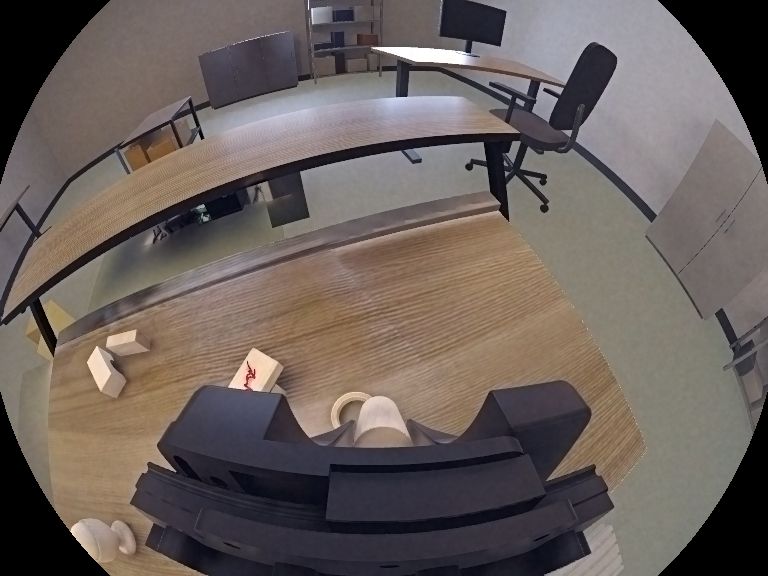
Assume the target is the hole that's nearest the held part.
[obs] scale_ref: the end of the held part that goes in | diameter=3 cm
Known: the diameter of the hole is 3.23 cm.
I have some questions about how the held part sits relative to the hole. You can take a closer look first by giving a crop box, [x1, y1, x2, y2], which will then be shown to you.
[300, 330, 440, 470]
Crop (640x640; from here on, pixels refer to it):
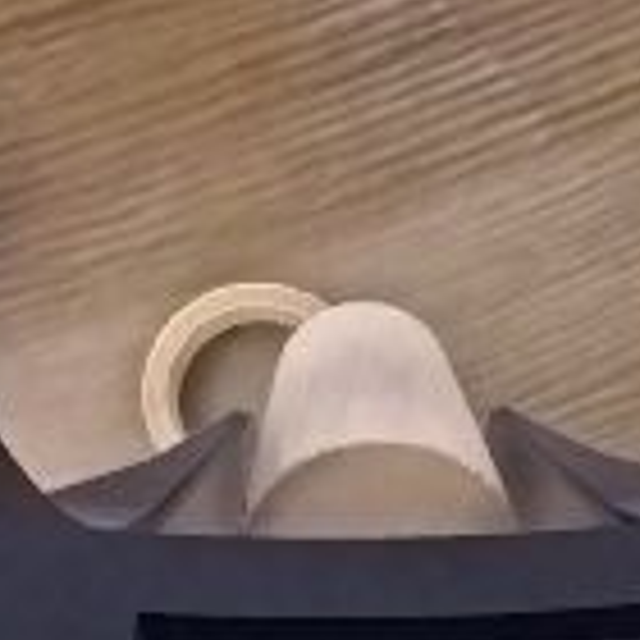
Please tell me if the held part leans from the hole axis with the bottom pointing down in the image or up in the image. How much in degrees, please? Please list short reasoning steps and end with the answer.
Bottom at (362, 385)
50 mm back along its center line: (369, 466)
If it were straight, that would be at (365, 338)
The difference has a component of 125.0 px down in the image
At about 7.24 px/mm, that's 125.0 / 7.24 = 17.3 mm
Its tail end leans asin(17.3 / 50) = 20° that way, so its bottom points up in the image
Answer: 20° up
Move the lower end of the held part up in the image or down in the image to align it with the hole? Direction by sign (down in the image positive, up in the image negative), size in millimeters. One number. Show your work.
Bottom at (362, 385), hole at (256, 391)
Gap along the axis ≈ 13.8 mm
Pushed straight in, it lands at (362, 395)
Its miss has a component of 2.0 px down in the image
Scale that way ≈ 5.29 px/mm
Offset = 2.0 / 5.29 = 0.4 mm
Answer: -0.4
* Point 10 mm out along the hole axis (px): (251, 384)
